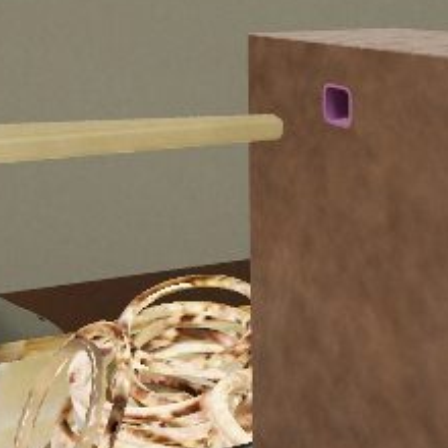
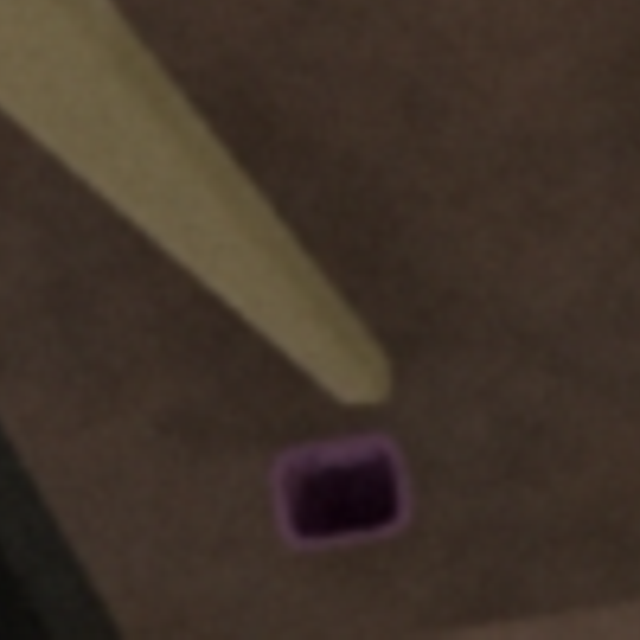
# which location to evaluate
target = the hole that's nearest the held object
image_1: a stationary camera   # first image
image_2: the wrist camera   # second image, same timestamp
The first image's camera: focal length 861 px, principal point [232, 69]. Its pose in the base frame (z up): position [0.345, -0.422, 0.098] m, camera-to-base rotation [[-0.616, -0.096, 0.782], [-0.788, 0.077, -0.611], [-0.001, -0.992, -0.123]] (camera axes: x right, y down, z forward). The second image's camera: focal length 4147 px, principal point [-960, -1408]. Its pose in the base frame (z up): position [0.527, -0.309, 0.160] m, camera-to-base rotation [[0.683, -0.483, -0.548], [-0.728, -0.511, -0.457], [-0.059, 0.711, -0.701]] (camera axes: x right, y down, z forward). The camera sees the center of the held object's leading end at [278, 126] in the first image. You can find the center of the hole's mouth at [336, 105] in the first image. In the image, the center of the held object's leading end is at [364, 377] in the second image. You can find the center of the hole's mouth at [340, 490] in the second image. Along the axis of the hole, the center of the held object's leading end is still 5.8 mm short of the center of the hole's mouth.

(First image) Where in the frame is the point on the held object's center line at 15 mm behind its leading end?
[157, 133]

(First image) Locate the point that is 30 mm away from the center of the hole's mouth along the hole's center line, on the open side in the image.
[83, 124]

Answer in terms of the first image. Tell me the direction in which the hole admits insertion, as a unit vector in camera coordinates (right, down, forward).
[0.92, -0.05, 0.39]

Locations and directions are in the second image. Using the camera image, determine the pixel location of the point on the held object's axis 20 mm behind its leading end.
[214, 223]

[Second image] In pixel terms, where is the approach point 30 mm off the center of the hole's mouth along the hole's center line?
[104, 252]

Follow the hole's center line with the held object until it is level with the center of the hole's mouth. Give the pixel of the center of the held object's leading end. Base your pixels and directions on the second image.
[405, 421]

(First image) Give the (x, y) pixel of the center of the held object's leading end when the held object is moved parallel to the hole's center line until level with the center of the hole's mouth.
[321, 122]

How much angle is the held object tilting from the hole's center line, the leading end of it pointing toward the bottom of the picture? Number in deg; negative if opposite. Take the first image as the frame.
1

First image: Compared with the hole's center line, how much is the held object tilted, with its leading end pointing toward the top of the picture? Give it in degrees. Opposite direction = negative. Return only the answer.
-1

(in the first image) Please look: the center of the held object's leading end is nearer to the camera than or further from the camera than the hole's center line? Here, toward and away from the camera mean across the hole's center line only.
further

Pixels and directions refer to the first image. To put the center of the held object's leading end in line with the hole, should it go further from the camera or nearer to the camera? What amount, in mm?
4.2 mm nearer

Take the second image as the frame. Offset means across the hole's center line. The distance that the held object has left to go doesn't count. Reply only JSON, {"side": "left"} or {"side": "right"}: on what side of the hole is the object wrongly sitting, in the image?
{"side": "right"}

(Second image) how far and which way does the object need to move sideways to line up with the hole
3.9 mm left
